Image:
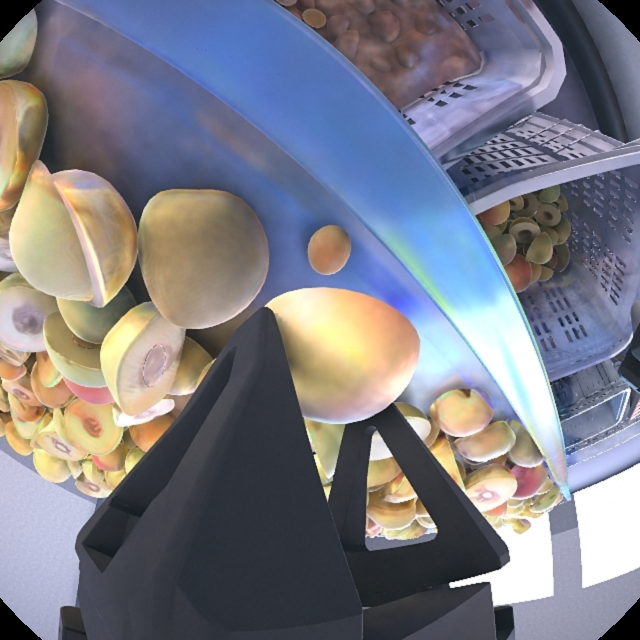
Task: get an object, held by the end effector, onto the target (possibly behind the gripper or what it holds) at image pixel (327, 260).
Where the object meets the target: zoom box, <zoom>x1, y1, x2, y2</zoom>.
<zoom>210, 180, 450, 420</zoom>
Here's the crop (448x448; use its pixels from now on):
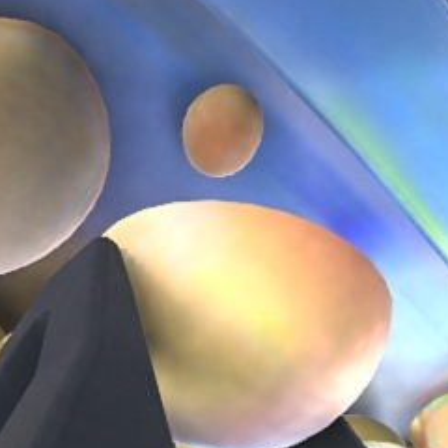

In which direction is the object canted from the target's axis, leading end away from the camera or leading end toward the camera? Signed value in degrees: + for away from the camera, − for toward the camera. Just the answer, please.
-6

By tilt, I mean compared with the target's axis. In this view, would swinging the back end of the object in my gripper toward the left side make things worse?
Yes

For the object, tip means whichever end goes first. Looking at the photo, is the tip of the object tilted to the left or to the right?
To the right.

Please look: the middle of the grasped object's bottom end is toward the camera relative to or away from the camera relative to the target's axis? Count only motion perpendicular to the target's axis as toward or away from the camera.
Away

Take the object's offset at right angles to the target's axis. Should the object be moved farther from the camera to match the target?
No

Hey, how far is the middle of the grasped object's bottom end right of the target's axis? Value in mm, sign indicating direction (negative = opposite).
5

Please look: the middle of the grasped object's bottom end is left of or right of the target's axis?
Right
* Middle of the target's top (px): (220, 150)
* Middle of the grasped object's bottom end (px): (235, 309)
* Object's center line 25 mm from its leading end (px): (213, 439)
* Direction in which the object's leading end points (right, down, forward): [0.17, -0.78, 0.61]
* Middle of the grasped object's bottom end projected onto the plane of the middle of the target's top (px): (242, 190)
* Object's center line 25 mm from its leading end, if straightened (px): (226, 435)
